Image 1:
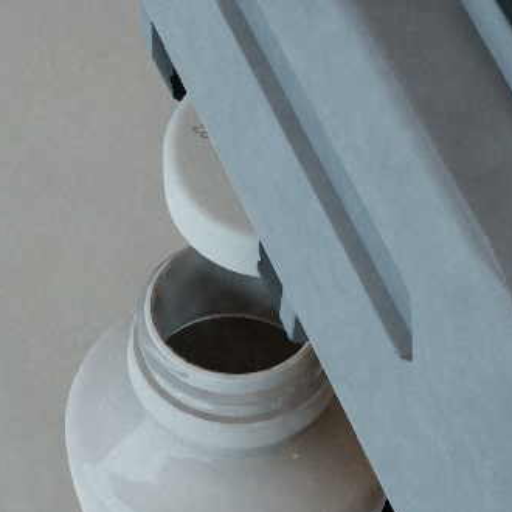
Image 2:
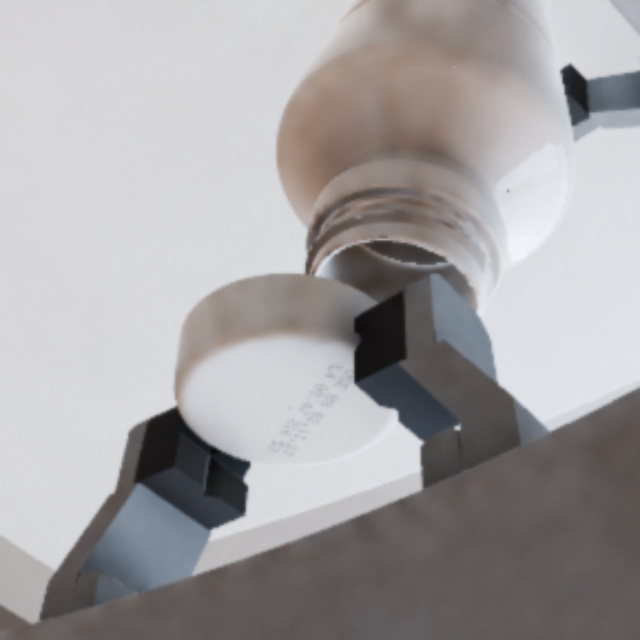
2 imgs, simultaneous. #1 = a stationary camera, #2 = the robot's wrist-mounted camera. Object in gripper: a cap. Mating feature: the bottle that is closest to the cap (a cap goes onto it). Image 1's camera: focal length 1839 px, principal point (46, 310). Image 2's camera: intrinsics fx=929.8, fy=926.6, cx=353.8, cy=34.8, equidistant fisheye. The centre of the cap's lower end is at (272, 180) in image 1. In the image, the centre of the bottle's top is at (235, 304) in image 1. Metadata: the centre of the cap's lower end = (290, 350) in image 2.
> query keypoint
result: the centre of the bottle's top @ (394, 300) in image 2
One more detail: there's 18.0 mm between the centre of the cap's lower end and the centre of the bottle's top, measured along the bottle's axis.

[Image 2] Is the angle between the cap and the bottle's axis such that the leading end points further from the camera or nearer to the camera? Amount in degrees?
Further, 4°
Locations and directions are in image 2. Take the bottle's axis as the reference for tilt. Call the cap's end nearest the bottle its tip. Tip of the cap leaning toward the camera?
No
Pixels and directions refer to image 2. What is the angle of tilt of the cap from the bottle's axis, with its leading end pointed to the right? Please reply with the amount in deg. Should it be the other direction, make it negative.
-12
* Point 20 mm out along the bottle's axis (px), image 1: (238, 237)
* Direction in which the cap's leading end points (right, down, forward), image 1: [0.10, 0.39, 0.91]
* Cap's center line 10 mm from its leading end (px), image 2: (288, 393)
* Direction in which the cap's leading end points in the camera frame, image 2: [-0.03, -0.48, 0.88]
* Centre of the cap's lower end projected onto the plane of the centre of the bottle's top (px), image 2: (313, 279)
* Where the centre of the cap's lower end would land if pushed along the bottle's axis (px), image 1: (268, 242)
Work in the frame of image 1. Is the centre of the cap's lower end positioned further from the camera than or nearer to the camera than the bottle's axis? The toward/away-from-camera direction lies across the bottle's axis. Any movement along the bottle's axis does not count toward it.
Further
